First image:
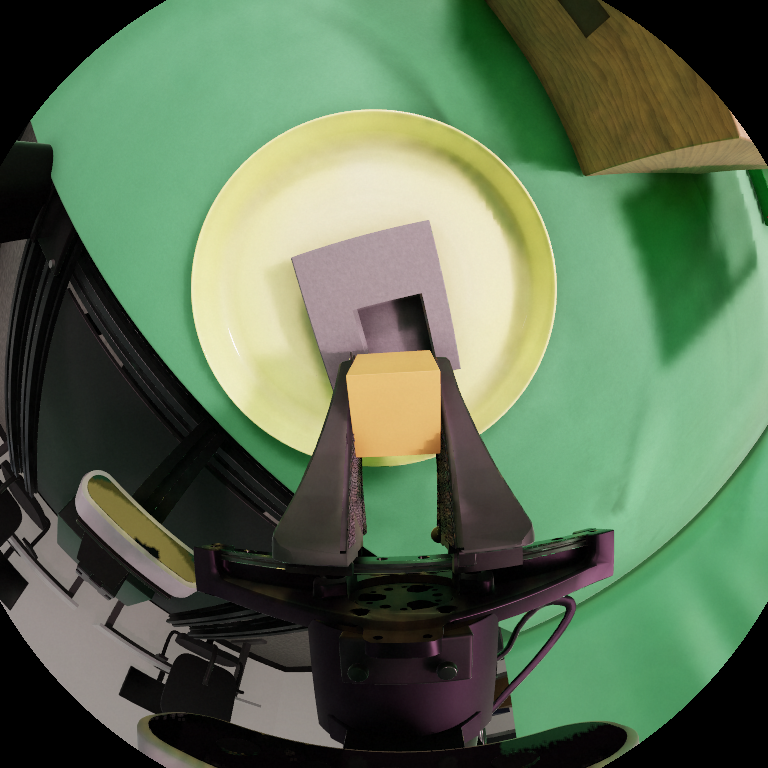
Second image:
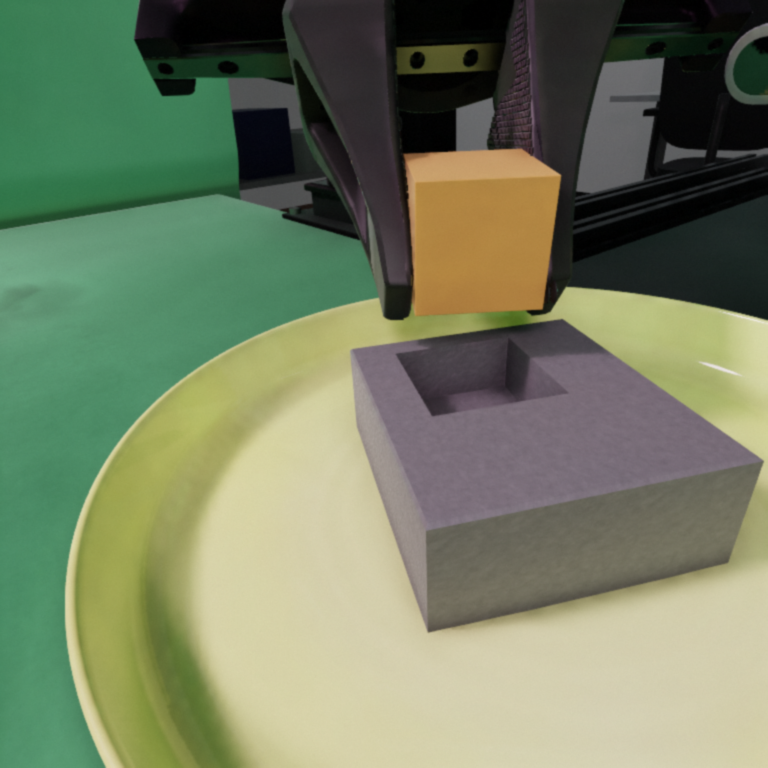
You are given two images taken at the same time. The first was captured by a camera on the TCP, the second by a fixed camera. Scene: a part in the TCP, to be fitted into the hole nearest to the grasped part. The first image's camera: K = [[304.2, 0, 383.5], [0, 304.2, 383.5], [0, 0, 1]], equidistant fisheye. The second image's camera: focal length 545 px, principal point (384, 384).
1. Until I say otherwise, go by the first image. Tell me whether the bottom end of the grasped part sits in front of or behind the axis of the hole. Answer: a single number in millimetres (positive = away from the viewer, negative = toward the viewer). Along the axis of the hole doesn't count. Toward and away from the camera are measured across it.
+18.7

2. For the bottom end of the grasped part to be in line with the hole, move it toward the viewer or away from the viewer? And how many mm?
Toward, 18.7 mm

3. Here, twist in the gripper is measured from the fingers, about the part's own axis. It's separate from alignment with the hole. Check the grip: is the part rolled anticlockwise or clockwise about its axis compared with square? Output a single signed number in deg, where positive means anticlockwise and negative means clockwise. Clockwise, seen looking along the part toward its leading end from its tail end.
0

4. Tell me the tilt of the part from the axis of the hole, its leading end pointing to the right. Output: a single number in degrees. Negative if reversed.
+1

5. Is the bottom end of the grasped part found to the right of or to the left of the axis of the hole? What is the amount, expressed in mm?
Left, 1.3 mm

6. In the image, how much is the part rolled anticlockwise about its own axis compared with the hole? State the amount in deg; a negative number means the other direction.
-10

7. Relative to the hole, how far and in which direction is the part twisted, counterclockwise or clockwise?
It's twisted 10° clockwise.

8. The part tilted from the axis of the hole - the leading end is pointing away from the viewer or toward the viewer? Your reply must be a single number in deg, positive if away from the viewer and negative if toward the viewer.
+4

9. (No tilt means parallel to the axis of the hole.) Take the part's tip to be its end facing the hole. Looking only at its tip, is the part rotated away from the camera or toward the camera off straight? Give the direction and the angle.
Away from the camera, 4°
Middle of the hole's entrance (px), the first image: (395, 335)
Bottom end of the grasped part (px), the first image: (395, 387)
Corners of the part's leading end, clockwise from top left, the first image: (357, 354), (430, 350), (431, 417), (364, 421)
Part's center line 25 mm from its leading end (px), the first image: (395, 411)
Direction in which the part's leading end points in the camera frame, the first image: [0.04, -0.32, 0.95]
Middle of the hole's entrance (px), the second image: (474, 371)
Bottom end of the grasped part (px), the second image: (467, 287)
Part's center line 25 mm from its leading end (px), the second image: (473, 184)
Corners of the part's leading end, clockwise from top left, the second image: (404, 268), (510, 263), (542, 309), (415, 316)
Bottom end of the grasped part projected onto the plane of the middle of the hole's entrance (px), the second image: (466, 339)
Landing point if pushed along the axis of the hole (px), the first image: (395, 375)
